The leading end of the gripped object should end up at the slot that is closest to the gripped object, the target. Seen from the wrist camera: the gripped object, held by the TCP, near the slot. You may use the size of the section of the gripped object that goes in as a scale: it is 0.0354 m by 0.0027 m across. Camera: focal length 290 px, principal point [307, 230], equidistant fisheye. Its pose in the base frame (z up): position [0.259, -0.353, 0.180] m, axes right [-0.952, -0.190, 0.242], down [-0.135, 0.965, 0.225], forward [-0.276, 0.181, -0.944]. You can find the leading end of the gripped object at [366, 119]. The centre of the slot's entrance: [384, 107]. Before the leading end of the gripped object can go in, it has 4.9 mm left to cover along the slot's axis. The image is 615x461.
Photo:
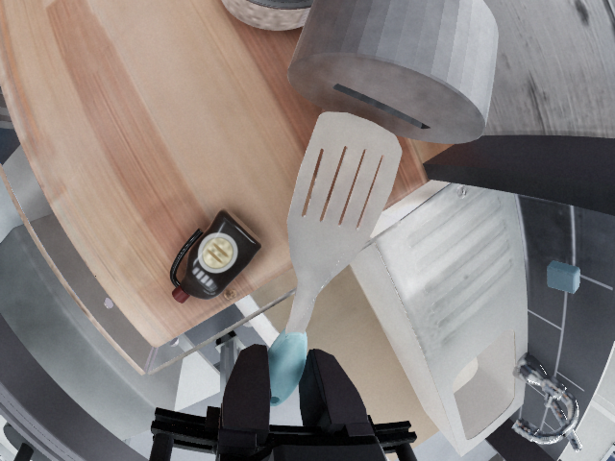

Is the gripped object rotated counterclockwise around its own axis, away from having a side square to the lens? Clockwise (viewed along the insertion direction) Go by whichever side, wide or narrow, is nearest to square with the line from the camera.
no
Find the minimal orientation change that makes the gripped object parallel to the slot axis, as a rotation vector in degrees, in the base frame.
[3, 0, 0]
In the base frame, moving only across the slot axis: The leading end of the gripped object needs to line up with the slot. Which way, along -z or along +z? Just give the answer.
+z
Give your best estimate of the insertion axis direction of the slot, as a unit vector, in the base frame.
[-0.10, -0.99, 0.00]
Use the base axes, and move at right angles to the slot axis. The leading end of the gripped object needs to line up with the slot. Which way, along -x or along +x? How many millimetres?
2 mm -x
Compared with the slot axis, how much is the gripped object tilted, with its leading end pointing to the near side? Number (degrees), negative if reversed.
3
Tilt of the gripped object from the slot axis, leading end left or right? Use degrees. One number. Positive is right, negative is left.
1
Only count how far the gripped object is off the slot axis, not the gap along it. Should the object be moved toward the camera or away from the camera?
toward the camera
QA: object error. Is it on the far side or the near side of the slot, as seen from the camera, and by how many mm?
Far side, 5 mm
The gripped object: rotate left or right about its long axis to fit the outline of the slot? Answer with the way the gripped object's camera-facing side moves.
right
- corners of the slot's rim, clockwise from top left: [330, 88], [337, 83], [431, 128], [421, 129]
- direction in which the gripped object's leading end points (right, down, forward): [0.30, -0.93, -0.20]
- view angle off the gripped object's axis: 77°
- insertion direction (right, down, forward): [0.29, -0.95, -0.15]
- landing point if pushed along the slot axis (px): [369, 107]
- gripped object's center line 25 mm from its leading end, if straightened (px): [347, 183]
